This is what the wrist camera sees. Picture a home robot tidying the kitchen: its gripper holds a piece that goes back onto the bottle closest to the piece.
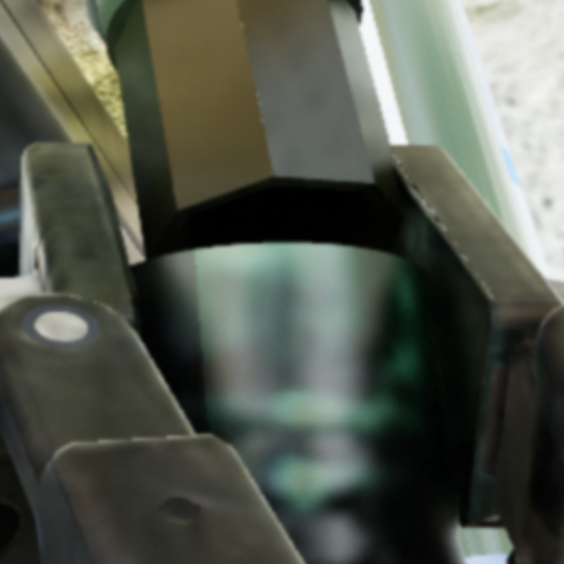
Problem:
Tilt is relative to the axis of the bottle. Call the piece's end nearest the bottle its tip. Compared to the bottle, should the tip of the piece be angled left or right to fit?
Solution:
Left.
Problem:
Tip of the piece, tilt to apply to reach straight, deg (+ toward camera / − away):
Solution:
-12°
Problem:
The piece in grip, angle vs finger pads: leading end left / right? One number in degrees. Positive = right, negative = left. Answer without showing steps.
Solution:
0
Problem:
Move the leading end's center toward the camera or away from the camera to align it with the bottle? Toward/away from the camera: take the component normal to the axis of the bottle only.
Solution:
away
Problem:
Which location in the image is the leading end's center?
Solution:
(258, 290)
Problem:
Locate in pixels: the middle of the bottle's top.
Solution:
(276, 244)
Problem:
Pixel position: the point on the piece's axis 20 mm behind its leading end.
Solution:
(277, 508)
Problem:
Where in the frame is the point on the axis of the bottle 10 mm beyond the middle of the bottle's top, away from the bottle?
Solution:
(296, 337)
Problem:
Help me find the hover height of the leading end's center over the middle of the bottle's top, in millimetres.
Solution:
6 mm
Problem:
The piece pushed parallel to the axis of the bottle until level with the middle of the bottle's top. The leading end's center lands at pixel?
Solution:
(248, 238)
